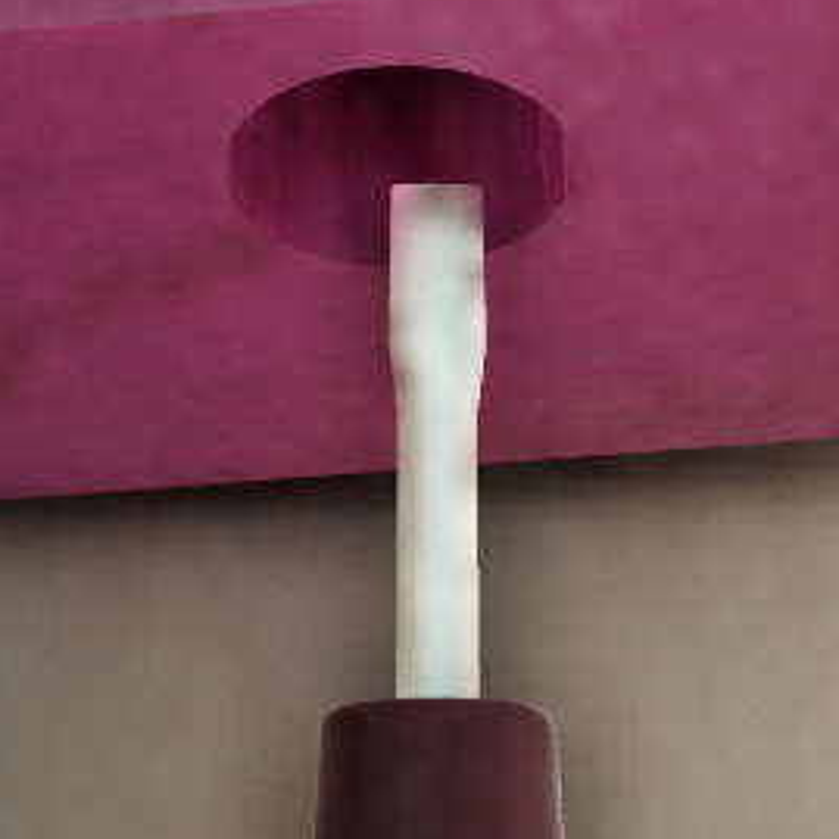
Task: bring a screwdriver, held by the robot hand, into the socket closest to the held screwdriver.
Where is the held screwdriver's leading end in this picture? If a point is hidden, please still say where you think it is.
[436, 186]
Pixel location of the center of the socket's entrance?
[400, 173]
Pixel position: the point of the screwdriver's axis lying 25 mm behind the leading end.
[438, 788]
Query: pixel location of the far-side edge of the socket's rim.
[403, 267]
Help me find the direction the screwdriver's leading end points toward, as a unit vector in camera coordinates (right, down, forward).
[-0.01, -0.96, 0.29]
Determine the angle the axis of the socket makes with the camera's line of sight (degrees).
55 degrees
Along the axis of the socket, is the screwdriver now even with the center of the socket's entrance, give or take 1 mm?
Yes
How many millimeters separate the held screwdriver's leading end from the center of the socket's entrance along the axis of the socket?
0.5 mm
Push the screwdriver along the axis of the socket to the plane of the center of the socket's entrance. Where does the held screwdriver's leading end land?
[436, 176]
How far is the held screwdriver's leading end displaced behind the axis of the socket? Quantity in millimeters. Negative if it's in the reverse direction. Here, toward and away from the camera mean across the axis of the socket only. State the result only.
0.3
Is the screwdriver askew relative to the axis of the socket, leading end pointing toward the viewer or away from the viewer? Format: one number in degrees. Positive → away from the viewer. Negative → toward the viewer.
-12
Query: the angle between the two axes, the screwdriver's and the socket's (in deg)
12 degrees
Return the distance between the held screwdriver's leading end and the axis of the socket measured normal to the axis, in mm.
1.6 mm
